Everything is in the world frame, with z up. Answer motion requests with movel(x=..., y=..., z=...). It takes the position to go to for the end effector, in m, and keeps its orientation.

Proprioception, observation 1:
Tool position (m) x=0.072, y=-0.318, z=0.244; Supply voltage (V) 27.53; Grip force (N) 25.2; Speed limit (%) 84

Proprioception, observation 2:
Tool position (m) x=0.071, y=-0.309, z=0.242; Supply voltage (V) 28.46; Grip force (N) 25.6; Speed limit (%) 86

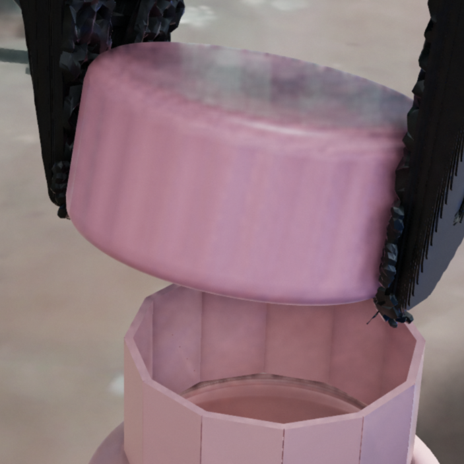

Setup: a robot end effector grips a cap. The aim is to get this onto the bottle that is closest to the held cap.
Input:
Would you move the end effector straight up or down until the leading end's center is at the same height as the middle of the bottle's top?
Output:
movel(x=0.071, y=-0.309, z=0.225)
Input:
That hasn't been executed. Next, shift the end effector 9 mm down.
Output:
movel(x=0.071, y=-0.309, z=0.233)
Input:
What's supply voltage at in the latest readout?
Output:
28.46 V
